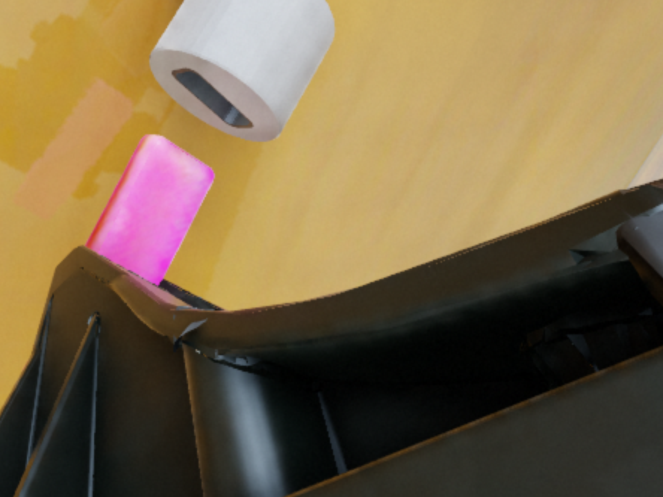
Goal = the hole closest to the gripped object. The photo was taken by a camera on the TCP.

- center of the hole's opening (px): (213, 100)
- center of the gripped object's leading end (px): (182, 151)
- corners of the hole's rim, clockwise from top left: (172, 74), (193, 70), (253, 125), (229, 125)
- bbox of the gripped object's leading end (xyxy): [143, 130, 220, 172]
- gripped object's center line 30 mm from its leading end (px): (132, 246)
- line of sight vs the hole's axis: 69 deg
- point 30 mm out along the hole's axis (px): (158, 191)

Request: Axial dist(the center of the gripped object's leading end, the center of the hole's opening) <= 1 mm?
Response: no
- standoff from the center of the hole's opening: 16.4 mm
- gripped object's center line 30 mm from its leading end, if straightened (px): (127, 244)
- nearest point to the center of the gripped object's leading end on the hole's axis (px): (183, 149)

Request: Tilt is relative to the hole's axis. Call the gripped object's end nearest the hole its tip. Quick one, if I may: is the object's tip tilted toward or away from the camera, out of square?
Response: Toward

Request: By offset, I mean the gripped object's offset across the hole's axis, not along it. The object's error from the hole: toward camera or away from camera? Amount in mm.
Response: Away from camera, 3.1 mm.

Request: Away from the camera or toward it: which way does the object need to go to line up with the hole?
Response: toward

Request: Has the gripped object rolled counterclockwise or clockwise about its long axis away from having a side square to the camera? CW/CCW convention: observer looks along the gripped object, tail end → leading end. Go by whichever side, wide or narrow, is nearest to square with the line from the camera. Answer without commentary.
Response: clockwise

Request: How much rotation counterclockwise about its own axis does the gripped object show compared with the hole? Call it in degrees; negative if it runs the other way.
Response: -2

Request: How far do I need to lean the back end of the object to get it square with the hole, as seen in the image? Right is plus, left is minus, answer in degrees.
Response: -3°
